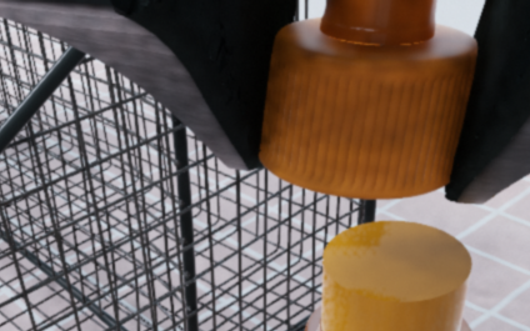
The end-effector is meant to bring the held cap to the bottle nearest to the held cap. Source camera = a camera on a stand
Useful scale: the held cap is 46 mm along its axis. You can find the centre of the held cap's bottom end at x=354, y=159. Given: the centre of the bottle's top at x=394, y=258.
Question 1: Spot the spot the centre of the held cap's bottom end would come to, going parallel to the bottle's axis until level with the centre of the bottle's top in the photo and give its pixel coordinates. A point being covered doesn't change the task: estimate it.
x=349, y=260
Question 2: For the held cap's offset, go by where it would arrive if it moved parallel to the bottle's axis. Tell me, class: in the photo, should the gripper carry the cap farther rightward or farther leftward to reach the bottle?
It should carry it farther rightward.
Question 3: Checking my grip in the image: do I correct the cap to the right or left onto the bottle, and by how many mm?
Right, 7.8 mm
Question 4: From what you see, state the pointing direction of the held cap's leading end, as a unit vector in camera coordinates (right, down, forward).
[0.01, 0.84, 0.54]
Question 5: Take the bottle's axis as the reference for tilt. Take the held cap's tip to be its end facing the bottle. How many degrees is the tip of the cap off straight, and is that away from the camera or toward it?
7°, toward the camera
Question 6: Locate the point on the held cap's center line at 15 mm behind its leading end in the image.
x=369, y=67
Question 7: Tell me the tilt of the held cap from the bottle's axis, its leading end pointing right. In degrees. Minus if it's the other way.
-6
